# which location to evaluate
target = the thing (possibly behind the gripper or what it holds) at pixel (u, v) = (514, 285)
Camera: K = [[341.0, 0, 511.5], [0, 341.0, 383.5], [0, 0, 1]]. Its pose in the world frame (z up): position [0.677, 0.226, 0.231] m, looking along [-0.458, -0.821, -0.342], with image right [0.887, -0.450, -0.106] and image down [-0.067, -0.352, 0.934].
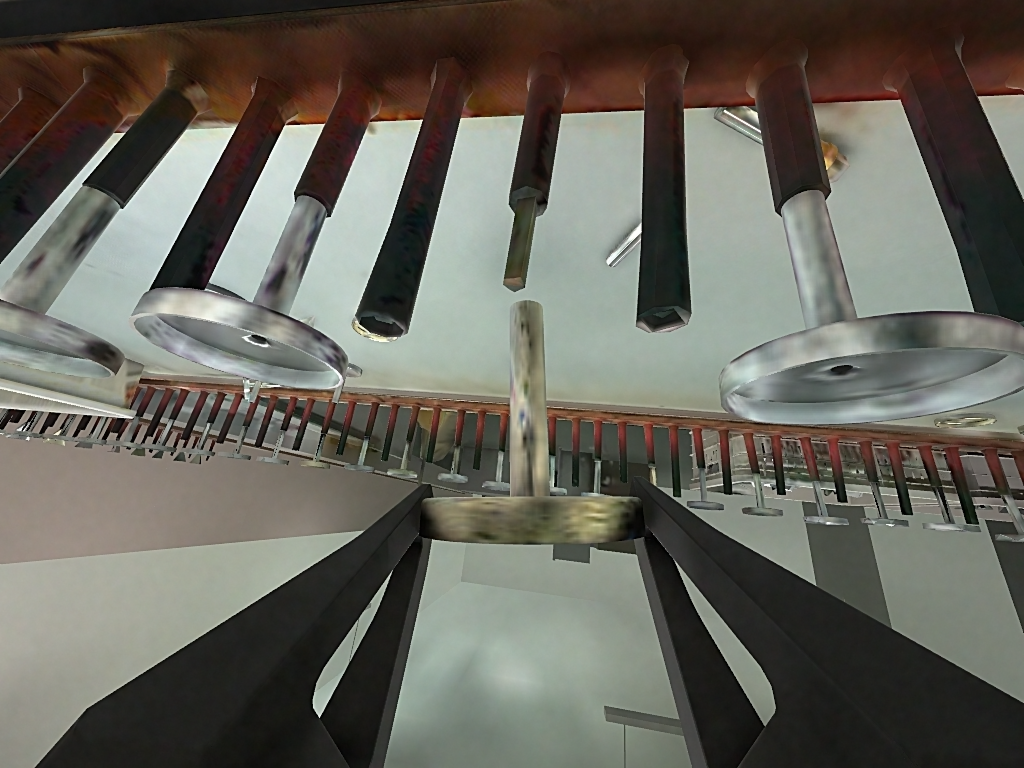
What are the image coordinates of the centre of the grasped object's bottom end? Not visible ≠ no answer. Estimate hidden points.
[526, 309]
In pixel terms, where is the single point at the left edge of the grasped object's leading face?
[509, 309]
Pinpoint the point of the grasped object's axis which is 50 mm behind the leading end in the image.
[528, 444]
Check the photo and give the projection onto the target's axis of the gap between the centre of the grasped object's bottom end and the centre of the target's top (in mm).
7 mm
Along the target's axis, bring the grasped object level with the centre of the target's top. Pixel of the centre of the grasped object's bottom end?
[527, 294]
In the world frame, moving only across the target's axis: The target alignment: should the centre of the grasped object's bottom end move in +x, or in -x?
-x
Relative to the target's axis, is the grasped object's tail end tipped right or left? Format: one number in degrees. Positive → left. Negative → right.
-6
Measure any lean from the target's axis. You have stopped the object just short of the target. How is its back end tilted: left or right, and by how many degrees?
Right, 6°
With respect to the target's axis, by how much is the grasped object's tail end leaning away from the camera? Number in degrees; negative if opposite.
1
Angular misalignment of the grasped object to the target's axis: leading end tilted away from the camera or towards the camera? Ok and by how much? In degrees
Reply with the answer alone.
towards, 1°
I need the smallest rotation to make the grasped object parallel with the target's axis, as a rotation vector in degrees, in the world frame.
[-4, -5, 0]
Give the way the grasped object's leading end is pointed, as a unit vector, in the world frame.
[-0.09, 0.07, -0.99]
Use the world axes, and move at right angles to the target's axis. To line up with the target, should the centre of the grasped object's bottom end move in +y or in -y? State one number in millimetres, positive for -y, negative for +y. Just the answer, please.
-7
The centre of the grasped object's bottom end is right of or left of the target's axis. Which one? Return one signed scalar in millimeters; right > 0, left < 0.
5
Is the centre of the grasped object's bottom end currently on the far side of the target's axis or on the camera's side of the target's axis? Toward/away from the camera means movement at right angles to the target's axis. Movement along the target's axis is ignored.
far side
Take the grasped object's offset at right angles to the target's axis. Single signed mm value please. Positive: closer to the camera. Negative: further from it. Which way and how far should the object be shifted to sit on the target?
4
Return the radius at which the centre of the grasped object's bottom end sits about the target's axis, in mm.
7 mm
